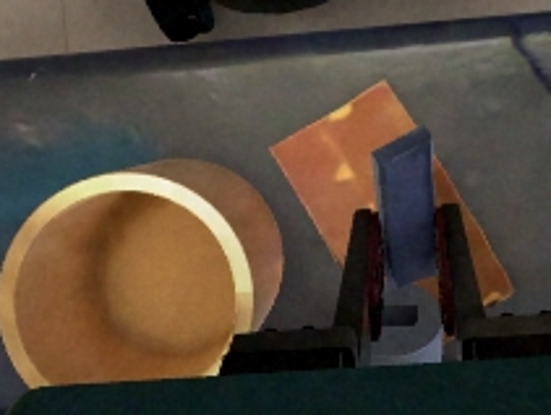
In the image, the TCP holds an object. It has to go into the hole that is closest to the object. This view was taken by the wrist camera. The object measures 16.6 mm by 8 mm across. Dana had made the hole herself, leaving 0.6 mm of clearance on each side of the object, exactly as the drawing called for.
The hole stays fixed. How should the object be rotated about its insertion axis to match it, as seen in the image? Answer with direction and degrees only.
clockwise 19 degrees

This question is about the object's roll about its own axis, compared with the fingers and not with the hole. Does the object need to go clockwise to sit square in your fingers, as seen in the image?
Yes

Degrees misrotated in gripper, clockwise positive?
-19°

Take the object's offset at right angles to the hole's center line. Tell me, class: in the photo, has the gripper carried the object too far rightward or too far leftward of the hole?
It has carried it too far rightward.

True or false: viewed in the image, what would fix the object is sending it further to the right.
False

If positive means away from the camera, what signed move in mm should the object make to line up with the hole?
+4.7 mm

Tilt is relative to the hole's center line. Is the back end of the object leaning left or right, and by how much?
Left, 5°
